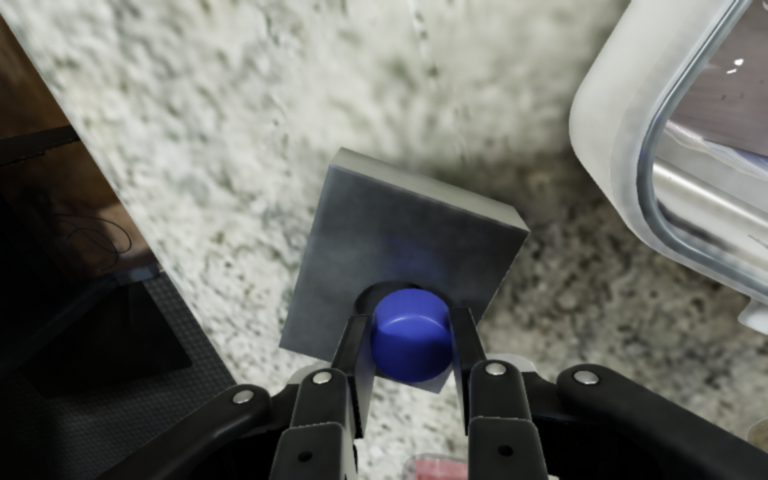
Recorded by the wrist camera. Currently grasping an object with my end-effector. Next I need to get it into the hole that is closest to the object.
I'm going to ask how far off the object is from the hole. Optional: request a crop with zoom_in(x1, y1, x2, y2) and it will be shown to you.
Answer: zoom_in(300, 200, 520, 420)
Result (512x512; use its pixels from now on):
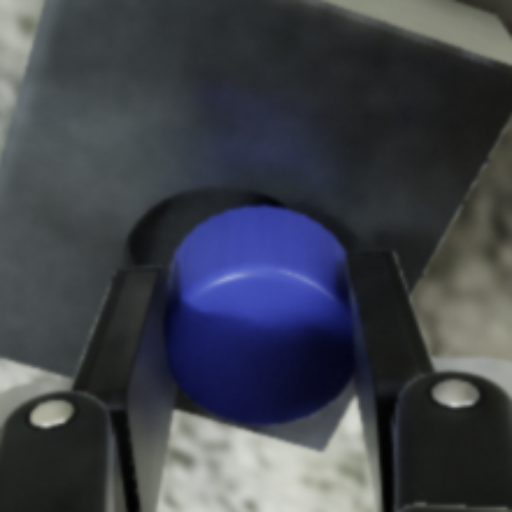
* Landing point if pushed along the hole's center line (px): (260, 260)
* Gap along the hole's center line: 7.3 mm
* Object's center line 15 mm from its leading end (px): (260, 345)
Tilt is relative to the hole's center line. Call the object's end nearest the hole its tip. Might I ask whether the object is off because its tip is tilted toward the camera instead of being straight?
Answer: No
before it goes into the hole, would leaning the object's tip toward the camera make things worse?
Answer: no
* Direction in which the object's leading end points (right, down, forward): [0.06, -0.40, 0.92]
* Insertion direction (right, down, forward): [0.06, -0.43, 0.90]
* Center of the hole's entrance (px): (222, 273)
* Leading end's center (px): (260, 286)
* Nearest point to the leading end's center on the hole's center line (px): (220, 300)
